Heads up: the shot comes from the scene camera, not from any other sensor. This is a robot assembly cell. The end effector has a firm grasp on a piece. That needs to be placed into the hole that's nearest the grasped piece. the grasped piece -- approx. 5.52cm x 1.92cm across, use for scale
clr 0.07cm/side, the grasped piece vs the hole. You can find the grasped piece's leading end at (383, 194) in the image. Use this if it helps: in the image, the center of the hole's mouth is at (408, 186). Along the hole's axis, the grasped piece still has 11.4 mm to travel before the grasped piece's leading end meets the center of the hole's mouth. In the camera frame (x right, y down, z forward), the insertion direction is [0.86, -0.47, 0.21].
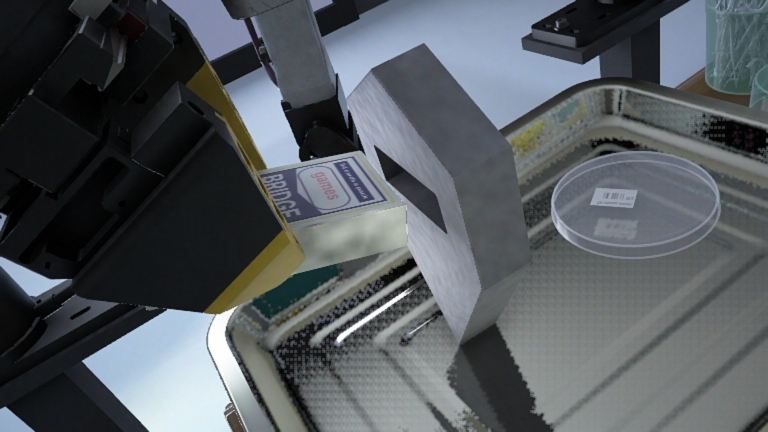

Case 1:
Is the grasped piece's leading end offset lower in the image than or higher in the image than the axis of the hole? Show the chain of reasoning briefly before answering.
Leading end at (383, 194), hole at (408, 186)
Gap along the axis ≈ 11.4 mm
Pushed straight in, it lands at (406, 181)
Its miss has a component of 5.0 px toward the top of the picture
Scale that way ≈ 2.35 px/mm
Offset = 5.0 / 2.35 = 2.1 mm
So: higher
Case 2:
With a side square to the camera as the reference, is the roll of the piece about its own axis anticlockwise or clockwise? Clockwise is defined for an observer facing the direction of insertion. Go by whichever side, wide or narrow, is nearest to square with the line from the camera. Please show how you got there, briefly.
Across its leading end, its midline runs from (382, 173) to (384, 213)
Square to the camera, that would run from (378, 171) to (388, 216)
So it's rolled about 30° clockwise
So: clockwise
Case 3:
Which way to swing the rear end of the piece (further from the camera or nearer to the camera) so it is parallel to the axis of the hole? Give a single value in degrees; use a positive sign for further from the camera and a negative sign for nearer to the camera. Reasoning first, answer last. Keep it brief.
If it were straight, the piece would be seen about 77° from end-on
It's seen about 74° from end-on
Its rear end leans 77 - 74 = 3° nearer to the camera, so its leading end points further from the camera
So: 3
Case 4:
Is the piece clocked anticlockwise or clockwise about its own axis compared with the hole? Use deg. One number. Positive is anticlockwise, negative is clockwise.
1
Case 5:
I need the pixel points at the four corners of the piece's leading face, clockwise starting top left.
(361, 149), (407, 203), (408, 246), (364, 186)
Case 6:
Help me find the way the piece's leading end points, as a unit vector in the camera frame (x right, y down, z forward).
[0.94, -0.22, 0.26]
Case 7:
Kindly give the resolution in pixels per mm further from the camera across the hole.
0.6
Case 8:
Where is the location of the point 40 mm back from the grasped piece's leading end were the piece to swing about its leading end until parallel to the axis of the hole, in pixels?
(299, 240)
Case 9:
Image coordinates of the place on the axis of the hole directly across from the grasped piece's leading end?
(385, 199)
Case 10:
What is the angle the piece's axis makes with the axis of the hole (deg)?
16°
